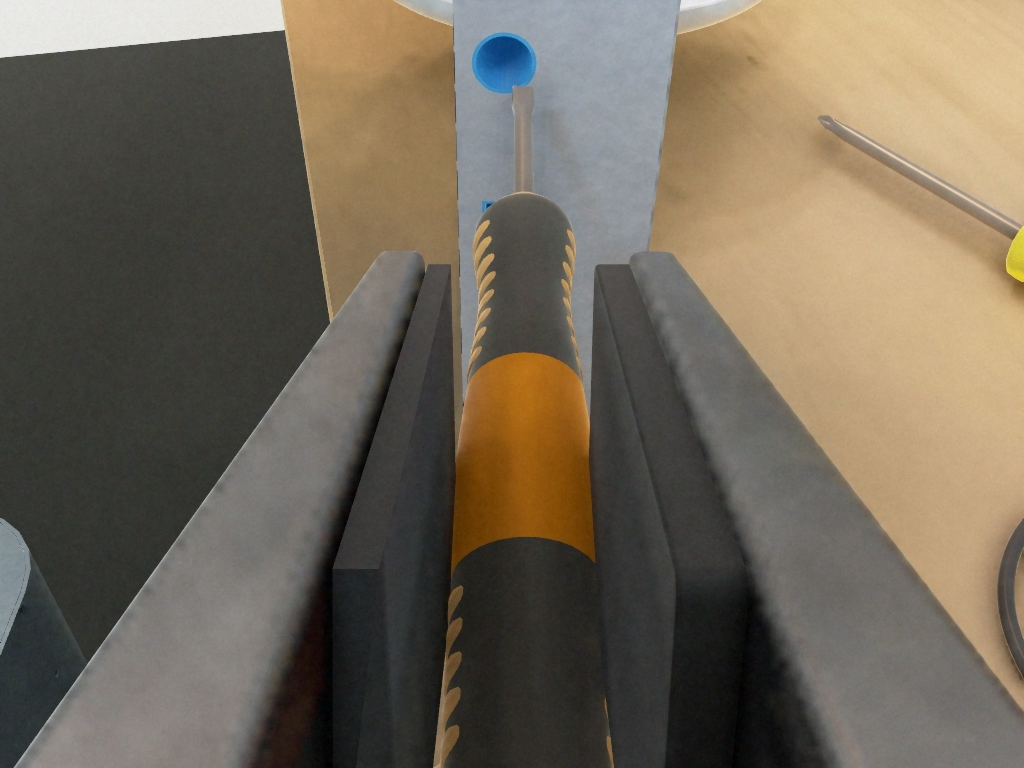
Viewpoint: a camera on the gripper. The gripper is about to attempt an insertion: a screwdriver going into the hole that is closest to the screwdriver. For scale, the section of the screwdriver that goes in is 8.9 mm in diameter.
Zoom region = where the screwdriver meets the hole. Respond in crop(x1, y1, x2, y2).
crop(400, 0, 680, 280)
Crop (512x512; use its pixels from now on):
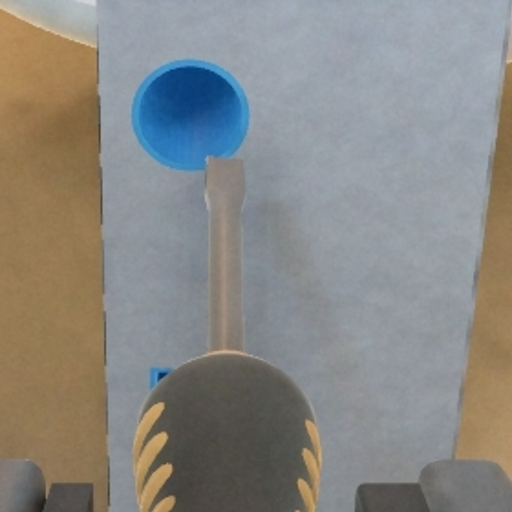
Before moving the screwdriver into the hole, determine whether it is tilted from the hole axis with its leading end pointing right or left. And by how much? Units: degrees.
Left, 1°
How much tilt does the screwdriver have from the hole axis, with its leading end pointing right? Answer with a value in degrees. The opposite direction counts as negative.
-1
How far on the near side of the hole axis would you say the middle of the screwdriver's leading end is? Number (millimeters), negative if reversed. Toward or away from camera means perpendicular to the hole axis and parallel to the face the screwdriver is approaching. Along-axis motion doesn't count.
2.8
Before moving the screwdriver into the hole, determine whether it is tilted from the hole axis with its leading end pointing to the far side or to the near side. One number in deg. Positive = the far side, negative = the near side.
1
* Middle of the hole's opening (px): (190, 116)
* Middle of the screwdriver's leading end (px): (225, 161)
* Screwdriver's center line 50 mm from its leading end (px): (229, 499)
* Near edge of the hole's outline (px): (191, 66)
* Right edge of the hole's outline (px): (242, 117)
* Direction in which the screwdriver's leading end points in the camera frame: [0.00, -0.67, 0.74]
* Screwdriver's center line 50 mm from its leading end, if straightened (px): (222, 509)
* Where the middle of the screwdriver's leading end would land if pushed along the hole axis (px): (225, 89)
